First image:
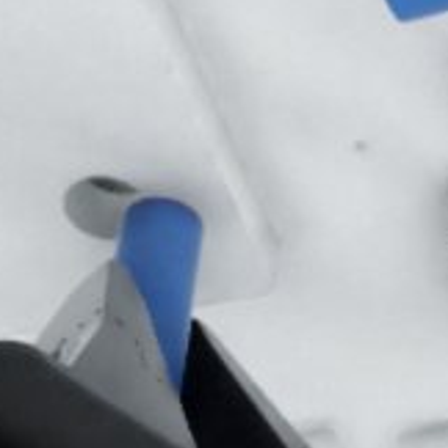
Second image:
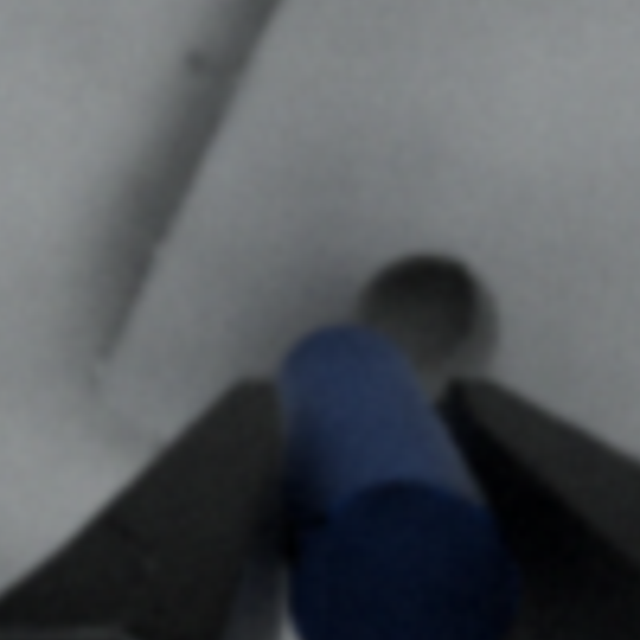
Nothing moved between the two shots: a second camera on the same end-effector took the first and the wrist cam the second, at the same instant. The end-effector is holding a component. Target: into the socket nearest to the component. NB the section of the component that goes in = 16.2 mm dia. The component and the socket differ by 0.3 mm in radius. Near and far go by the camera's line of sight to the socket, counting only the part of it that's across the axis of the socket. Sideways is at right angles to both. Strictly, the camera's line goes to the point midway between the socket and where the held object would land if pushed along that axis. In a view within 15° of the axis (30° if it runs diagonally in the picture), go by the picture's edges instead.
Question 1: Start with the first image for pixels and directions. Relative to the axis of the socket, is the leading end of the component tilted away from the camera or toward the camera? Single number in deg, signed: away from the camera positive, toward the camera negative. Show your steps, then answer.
If it were straight, the component would be seen about 45° from end-on
It's seen about 44° from end-on
Its tail end leans 45 - 44 = 1° toward the camera, so its leading end points away from the camera
Answer: 1
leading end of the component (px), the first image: (163, 226)
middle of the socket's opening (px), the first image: (105, 209)
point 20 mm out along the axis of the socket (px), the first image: (87, 284)
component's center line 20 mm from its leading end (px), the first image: (147, 301)
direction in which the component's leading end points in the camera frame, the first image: [0.11, -0.58, 0.81]
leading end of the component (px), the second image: (344, 392)
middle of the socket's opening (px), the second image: (425, 329)
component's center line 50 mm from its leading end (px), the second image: (412, 594)
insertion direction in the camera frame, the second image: [0.02, -0.11, 0.99]
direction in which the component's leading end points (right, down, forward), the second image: [0.00, -0.12, 0.99]
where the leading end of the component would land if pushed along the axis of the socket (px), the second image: (343, 387)
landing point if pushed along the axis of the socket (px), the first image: (164, 219)
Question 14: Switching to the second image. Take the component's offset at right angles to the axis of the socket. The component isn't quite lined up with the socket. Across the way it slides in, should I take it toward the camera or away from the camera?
toward
